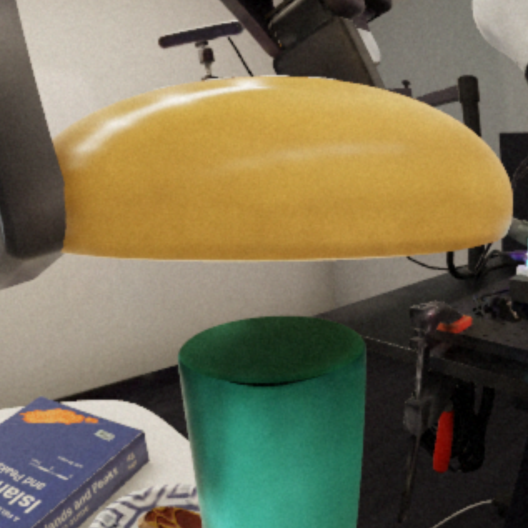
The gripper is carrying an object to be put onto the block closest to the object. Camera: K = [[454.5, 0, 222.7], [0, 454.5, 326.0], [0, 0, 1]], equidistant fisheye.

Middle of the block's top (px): (271, 340)
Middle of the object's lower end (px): (263, 214)
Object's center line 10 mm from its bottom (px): (261, 148)
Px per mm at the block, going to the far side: 2.0
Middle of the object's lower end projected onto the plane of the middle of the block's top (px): (272, 339)
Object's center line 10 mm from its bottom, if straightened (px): (257, 149)

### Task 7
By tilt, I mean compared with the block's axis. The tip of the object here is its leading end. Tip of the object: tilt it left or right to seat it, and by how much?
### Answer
Right by 3°

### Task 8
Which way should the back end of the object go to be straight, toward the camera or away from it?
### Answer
Away from the camera, by 4°.

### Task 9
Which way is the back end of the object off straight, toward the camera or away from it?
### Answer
Toward the camera, by 4°.

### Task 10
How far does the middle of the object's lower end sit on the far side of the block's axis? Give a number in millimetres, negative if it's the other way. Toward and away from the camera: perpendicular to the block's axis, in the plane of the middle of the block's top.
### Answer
0
